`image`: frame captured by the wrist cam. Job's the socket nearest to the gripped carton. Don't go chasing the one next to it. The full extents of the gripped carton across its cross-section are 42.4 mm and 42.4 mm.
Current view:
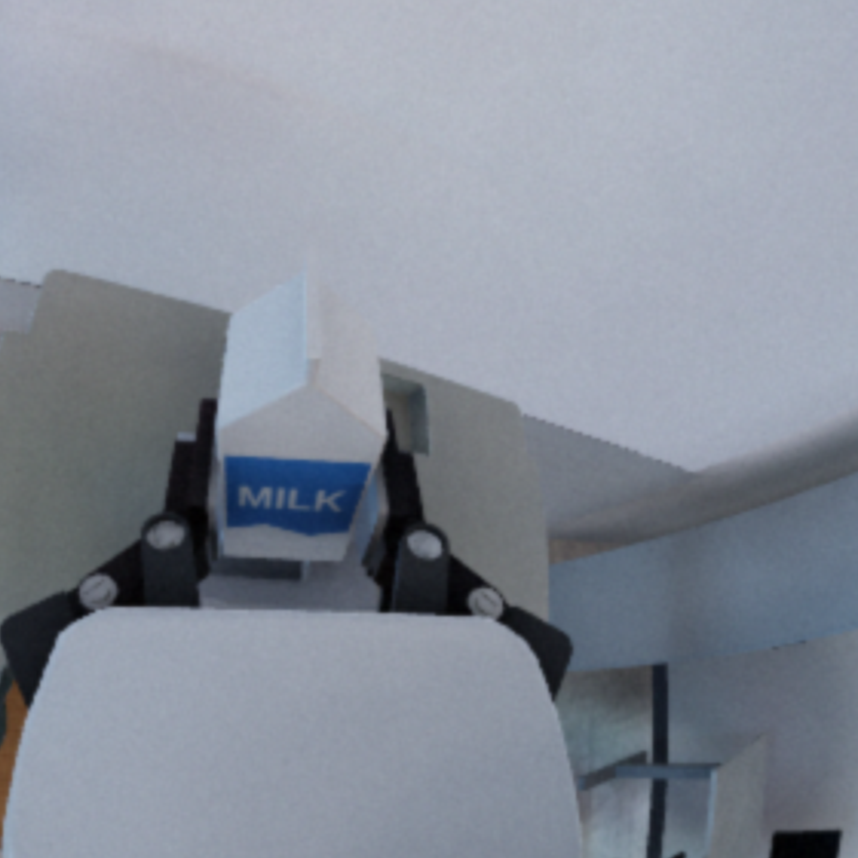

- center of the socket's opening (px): (252, 523)
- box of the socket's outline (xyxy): [189, 470, 310, 581]
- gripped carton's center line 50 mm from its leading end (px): (295, 423)
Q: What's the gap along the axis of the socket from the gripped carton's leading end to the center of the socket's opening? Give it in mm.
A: Unclear from this far: about 8 to 31 mm. A closer look would help.
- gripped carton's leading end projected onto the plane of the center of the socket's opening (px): (282, 522)
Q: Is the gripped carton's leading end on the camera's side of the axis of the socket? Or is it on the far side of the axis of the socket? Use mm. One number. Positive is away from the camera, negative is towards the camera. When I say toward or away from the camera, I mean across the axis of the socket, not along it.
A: 1.7
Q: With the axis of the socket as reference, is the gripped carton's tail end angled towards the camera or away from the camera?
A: away
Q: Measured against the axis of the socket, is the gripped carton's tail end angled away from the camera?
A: yes
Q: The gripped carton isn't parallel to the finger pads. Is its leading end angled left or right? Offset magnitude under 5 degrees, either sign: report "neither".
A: neither
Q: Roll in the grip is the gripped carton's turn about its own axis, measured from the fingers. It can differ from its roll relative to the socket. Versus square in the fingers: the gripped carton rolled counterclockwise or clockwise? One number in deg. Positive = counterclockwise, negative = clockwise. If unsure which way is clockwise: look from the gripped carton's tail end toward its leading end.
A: -1
